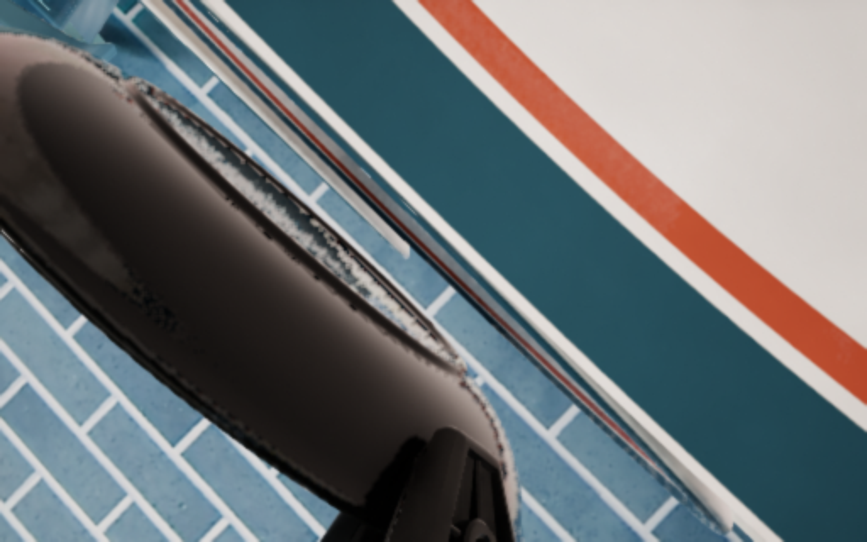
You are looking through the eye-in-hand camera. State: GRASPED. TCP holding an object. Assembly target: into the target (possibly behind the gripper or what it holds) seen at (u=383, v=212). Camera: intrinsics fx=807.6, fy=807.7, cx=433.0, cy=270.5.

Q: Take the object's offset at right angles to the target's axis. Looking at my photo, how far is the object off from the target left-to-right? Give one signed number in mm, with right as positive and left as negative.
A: -9.1 mm
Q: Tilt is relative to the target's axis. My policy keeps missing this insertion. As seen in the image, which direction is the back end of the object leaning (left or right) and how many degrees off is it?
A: Right, 3 degrees
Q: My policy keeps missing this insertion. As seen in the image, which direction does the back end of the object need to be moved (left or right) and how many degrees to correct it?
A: Left, 3 degrees
